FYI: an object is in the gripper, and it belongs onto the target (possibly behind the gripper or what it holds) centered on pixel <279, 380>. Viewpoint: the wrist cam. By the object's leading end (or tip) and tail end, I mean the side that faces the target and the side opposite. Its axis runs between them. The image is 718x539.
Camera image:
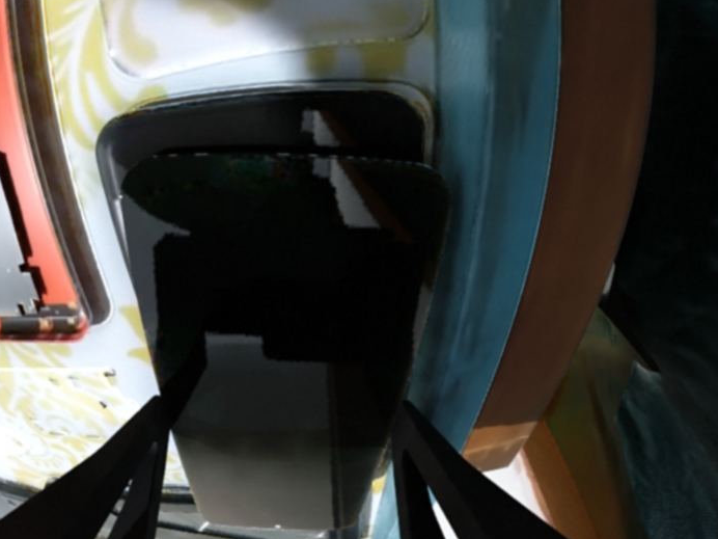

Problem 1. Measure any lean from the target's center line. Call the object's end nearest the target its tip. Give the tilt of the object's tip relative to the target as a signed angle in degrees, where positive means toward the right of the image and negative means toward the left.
+1.5°
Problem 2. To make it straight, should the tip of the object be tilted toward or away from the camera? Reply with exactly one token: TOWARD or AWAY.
TOWARD
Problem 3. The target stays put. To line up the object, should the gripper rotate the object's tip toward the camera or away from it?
Rotate the tip 3.6° toward the camera.
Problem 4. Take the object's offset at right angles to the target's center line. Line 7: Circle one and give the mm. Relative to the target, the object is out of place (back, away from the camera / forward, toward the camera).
Back, away from the camera, 11.7 mm
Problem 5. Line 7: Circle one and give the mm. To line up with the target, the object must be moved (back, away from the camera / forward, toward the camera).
Forward, toward the camera, 11.7 mm
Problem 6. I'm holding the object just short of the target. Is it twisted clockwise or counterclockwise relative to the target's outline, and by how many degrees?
Clockwise, 5.2 degrees.
